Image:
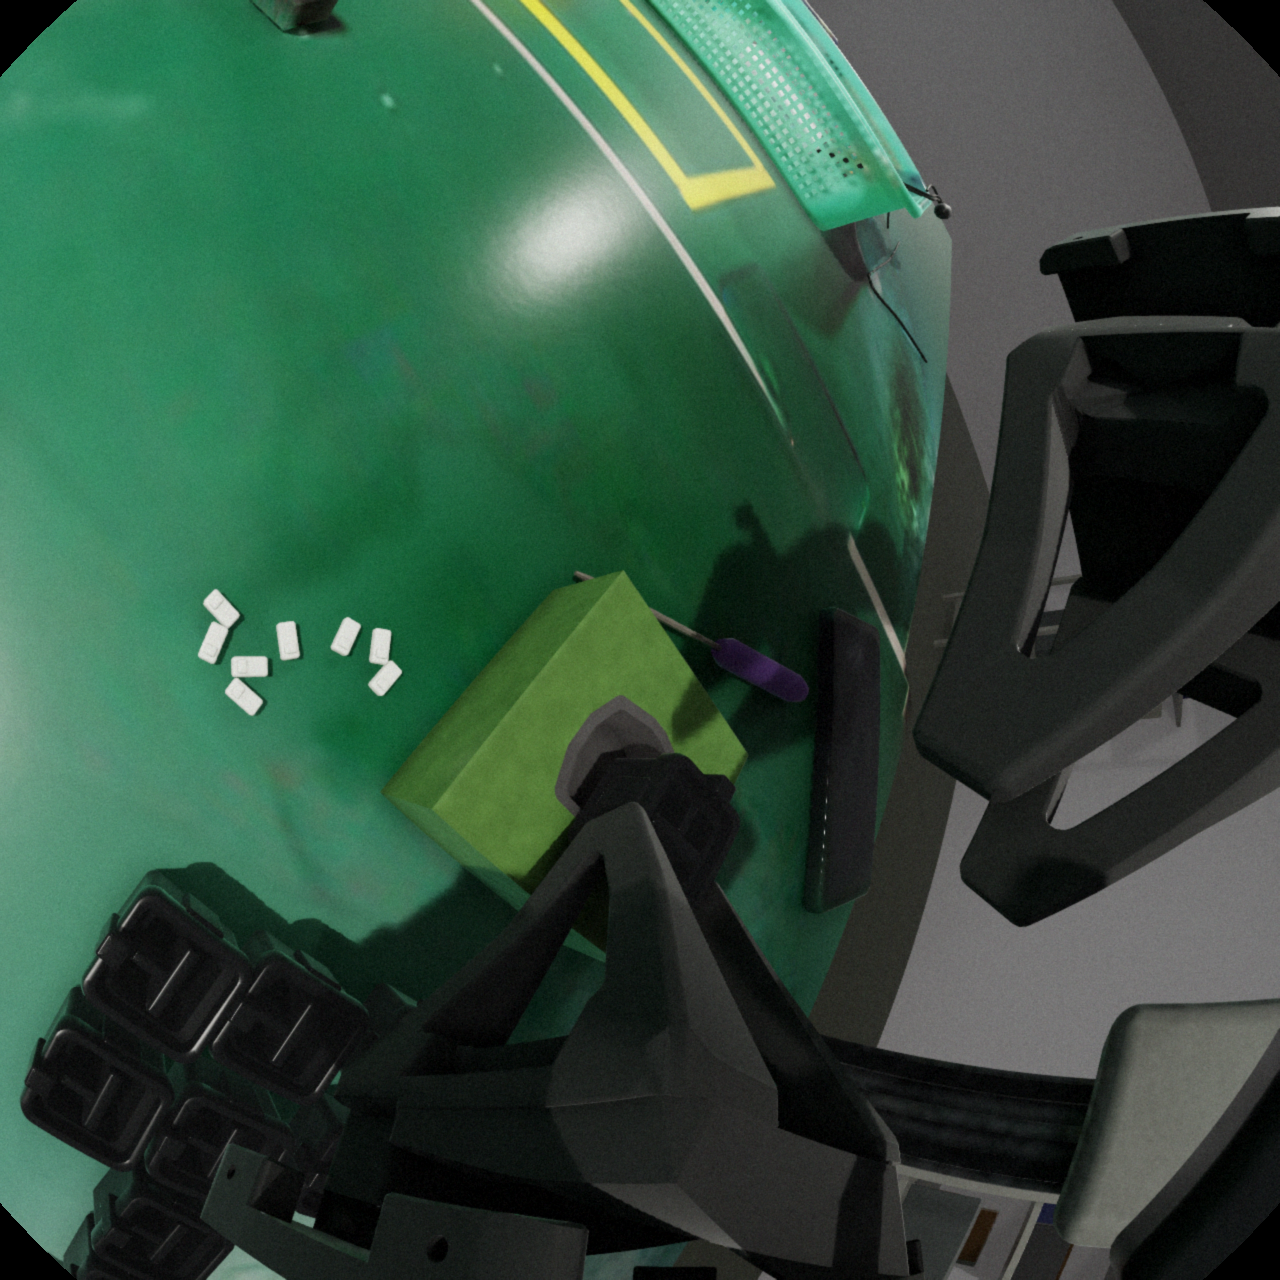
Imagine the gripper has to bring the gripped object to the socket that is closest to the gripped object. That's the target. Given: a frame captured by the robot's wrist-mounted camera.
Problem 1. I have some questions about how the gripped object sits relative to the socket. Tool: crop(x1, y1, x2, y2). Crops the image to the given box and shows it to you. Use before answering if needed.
crop(430, 620, 790, 980)
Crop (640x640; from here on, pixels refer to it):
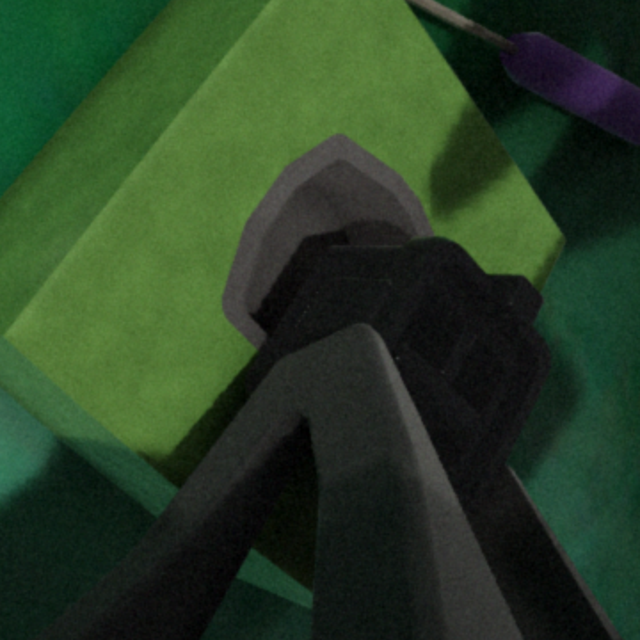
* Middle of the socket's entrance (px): (347, 289)
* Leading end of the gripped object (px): (342, 365)
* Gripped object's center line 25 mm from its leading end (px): (469, 382)
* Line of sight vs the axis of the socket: 44°
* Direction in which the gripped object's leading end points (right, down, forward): [-0.66, 0.14, 0.73]
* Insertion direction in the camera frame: [-0.71, 0.11, 0.70]
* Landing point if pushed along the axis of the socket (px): (334, 363)
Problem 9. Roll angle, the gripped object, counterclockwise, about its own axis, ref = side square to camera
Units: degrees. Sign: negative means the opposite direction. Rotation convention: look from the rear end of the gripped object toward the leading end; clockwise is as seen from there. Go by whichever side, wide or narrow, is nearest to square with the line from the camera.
-28
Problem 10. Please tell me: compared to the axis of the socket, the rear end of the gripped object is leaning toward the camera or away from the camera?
Toward
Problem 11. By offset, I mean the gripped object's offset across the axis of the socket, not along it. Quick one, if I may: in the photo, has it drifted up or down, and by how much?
Down, 11.2 mm
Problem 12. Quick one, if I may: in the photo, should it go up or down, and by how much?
Up, 11.2 mm
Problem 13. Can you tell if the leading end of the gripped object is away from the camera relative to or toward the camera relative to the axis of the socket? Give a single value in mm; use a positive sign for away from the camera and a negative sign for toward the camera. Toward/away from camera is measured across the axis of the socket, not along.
-0.8
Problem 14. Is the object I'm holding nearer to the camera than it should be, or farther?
It's nearer than it should be.
